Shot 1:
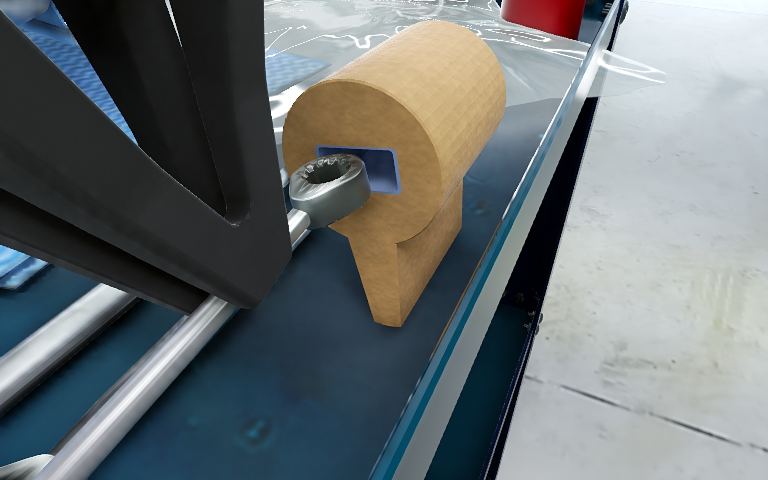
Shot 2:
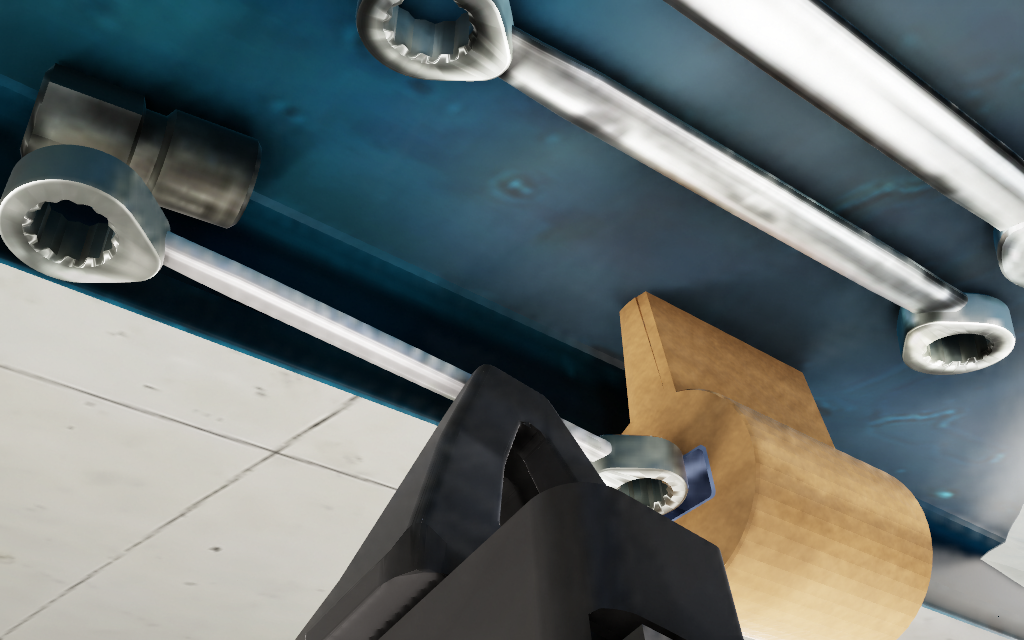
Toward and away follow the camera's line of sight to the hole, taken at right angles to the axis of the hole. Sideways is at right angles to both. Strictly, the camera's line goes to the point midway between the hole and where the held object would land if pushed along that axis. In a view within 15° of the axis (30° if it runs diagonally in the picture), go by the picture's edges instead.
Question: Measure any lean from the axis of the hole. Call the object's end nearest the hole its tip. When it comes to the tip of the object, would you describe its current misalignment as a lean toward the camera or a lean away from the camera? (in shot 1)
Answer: Toward

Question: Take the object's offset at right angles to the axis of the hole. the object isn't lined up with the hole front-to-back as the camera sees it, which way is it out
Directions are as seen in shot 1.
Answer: back, away from the camera

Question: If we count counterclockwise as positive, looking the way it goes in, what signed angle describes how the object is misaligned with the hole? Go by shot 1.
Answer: 2°

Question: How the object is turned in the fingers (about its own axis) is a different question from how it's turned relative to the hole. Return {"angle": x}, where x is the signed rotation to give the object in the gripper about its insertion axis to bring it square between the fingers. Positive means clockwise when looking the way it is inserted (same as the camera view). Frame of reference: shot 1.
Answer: {"angle": -8}

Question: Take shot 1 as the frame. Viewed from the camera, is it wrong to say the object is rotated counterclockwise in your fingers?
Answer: Yes

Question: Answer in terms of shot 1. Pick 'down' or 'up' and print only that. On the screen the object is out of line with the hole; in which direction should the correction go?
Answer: down

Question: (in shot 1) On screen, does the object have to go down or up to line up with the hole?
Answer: Down

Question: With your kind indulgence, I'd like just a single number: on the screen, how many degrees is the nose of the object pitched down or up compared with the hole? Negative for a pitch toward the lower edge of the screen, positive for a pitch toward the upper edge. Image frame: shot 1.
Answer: +3°

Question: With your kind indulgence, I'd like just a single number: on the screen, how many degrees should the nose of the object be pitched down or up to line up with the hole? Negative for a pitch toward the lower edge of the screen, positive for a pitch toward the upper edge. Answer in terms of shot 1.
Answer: -3°

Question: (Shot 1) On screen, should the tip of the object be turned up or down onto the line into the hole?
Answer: down
